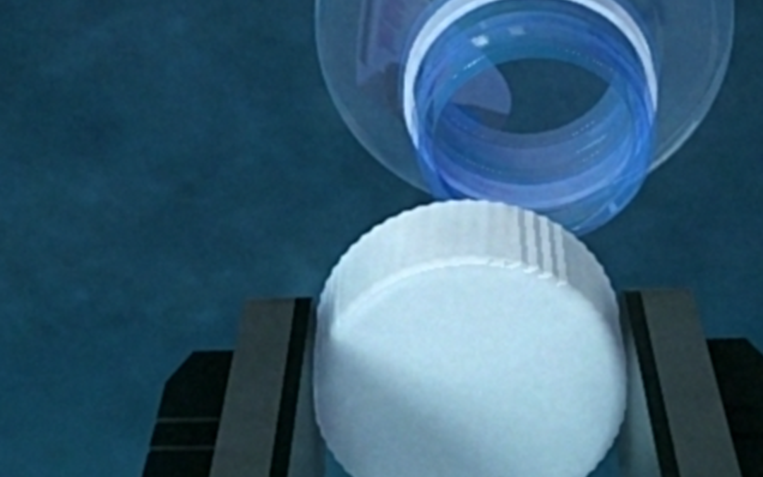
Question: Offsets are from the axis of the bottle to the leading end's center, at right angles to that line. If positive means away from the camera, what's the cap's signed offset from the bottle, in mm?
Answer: +4 mm

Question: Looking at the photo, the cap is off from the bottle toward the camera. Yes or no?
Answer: No

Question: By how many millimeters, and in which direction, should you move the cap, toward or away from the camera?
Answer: 4 mm toward the camera

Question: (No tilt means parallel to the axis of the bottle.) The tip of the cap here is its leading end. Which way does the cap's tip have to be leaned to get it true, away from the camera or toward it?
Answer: Toward

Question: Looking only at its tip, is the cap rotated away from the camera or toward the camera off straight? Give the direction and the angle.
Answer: Away from the camera, 4°

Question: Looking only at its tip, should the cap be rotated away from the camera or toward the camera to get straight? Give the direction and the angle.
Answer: Toward the camera, 4°

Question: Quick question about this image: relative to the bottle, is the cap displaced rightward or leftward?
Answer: It's displaced leftward.

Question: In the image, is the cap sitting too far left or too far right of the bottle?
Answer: Left

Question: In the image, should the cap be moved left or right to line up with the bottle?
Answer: Right
